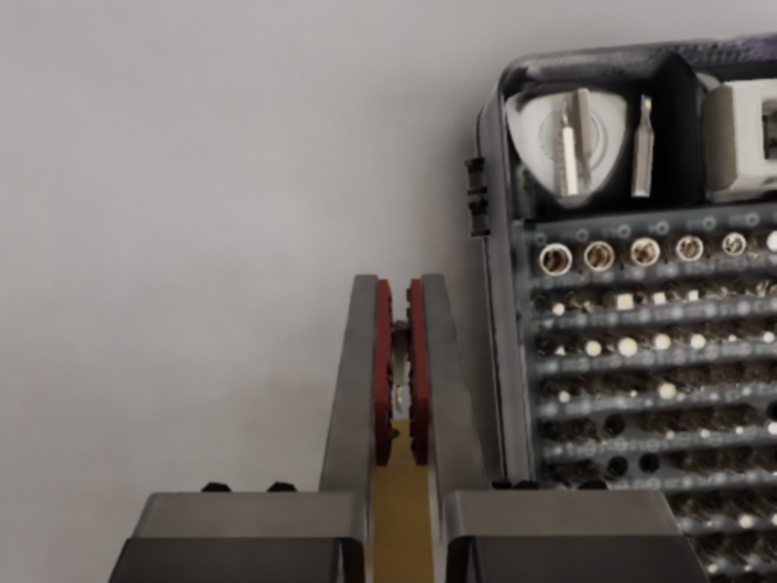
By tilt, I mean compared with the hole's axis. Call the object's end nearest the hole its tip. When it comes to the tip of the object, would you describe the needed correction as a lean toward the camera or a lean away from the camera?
Toward

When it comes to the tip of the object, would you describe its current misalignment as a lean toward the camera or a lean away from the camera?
Away

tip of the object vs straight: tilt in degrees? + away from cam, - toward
+14°

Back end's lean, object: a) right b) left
a

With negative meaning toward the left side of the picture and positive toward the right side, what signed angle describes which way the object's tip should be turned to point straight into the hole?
+3°

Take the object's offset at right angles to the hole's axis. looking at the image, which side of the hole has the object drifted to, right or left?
right

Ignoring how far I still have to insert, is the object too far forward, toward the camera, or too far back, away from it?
It's too far back.
